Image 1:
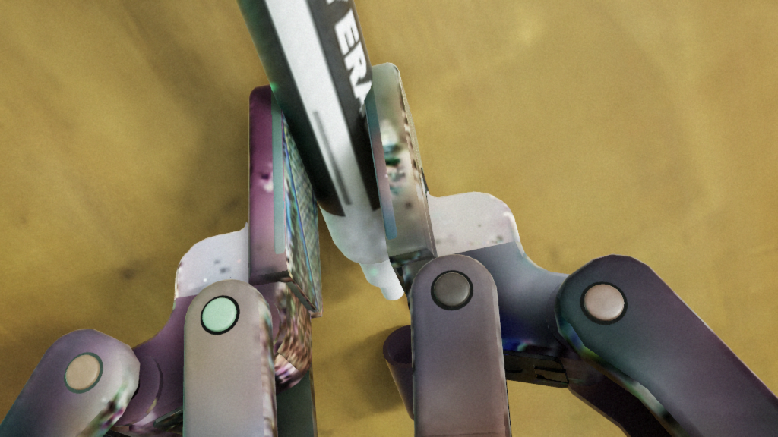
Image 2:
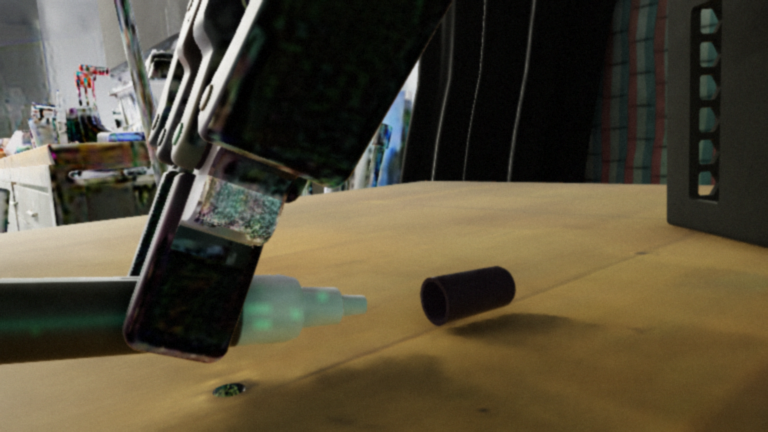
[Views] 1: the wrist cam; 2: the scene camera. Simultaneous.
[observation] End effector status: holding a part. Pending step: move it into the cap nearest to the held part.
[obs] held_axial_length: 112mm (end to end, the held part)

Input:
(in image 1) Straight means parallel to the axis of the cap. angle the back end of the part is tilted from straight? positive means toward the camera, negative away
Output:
+8.8°

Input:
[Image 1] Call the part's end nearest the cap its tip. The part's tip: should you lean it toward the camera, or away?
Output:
toward

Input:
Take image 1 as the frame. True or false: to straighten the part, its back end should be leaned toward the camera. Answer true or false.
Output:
false

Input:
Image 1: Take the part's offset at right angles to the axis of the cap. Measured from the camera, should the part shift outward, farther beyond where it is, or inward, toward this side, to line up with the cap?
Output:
Outward

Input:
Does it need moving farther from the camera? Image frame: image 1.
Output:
Yes.
